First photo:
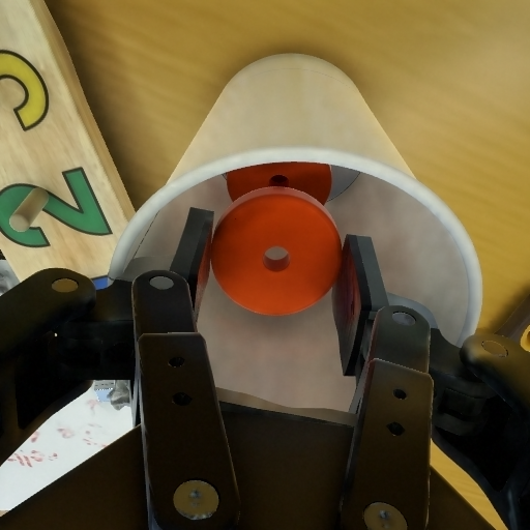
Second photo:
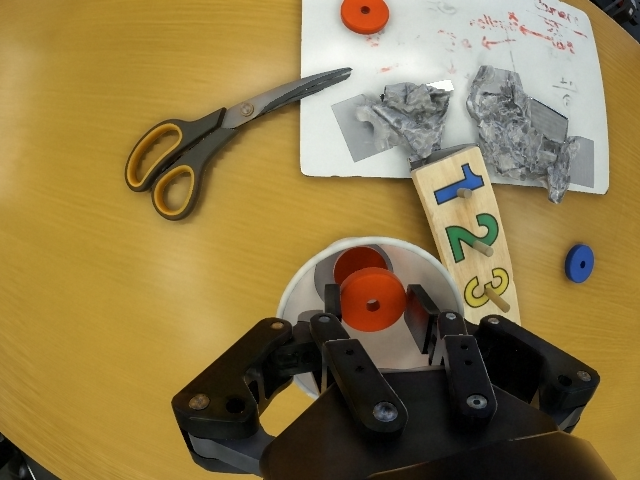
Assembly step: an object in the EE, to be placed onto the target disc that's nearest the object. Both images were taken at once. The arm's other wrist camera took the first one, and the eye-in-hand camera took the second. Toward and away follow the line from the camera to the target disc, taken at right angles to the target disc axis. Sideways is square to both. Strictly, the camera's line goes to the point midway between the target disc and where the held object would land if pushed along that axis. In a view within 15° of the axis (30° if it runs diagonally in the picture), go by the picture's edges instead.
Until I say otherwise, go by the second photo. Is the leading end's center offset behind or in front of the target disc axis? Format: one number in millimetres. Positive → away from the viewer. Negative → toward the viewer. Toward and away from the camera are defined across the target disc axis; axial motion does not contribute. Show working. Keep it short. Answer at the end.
The second photo: leading end at [370, 296], target disc at [361, 274]
The first photo: leading end at [275, 245], target disc at [279, 185]
Let g be the gap along the axis, d the offset away from the second photo's camera, and s the offset to the right in the second photo
s ≈ 0.2 mm
In the second photo it looks 13.4 mm out along the axis: 0.28 g + 0.96 d = 13.4
In the first photo it looks 17.8 mm out along the axis: 0.49 g - 0.84 d + 0.23 s = 17.8
Solving: g = 40.1 mm, d = 2.3 mm
=> +2.3

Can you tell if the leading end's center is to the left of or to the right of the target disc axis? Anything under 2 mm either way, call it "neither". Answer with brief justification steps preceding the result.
Leading end at [370, 296], target disc at [361, 274]
Gap along the axis ≈ 40.2 mm
Pushed straight on, it lands at [362, 277]
Its miss has a component of 0.3 px to the right
Scale that way ≈ 1.47 px/mm
Offset = 0.3 / 1.47 = 0.2 mm
=> neither

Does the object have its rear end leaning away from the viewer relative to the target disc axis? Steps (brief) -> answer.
If it were straight, the object would be seen about 21° from end-on
It's seen about 32° from end-on
Its rear end leans 32 - 21 = 11° away from the viewer, so its leading end points toward the viewer
=> yes
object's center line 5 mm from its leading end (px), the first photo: [276, 252]
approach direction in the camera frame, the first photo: [0.02, -0.60, 0.80]
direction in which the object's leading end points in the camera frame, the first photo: [0.00, -0.41, 0.91]
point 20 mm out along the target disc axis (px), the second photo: [364, 282]
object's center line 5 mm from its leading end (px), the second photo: [371, 300]
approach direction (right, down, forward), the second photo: [0.02, -0.15, 0.99]
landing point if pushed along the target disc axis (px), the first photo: [277, 180]

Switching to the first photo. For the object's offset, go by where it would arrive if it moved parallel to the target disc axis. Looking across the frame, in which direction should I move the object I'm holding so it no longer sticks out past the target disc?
To the right.

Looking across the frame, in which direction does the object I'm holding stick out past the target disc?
To the left.
